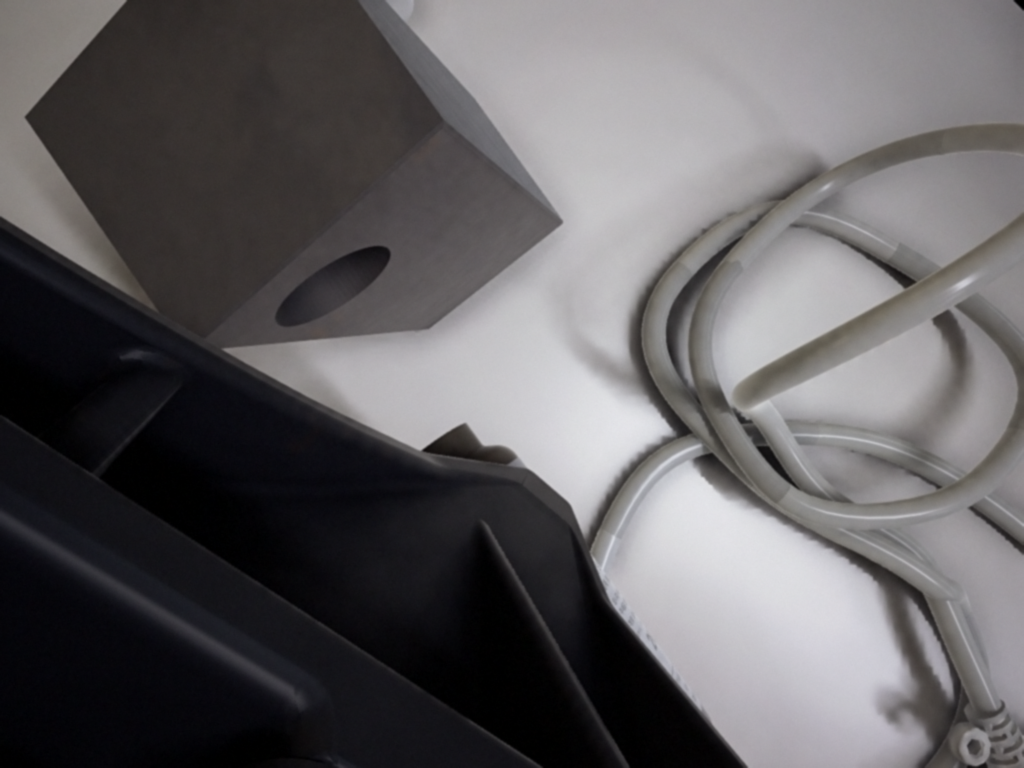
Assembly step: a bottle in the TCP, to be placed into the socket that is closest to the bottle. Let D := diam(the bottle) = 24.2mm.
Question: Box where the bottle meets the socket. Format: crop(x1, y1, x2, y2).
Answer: crop(170, 170, 500, 500)
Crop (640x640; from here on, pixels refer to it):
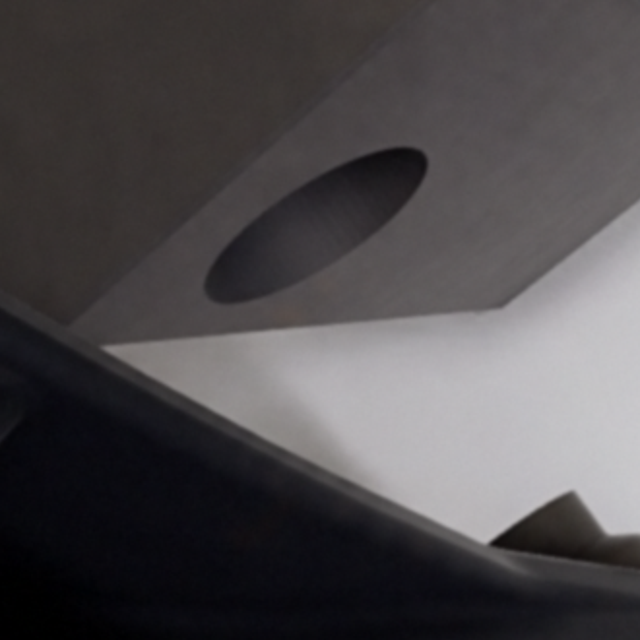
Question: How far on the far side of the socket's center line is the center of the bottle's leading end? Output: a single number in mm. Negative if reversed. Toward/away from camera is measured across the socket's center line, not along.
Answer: -2
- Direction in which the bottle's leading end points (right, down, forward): [-0.60, -0.80, 0.11]
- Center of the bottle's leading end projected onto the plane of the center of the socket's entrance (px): (294, 237)
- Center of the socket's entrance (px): (319, 227)
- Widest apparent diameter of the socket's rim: 261 px
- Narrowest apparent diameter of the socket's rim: 82 px
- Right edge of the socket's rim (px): (427, 158)
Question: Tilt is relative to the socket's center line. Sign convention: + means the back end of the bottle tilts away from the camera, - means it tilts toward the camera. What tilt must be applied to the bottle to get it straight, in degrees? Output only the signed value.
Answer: +4
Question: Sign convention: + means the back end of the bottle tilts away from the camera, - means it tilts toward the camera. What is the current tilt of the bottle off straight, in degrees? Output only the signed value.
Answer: -4
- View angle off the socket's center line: 72°
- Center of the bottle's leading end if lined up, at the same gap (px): (529, 525)
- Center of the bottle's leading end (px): (507, 540)
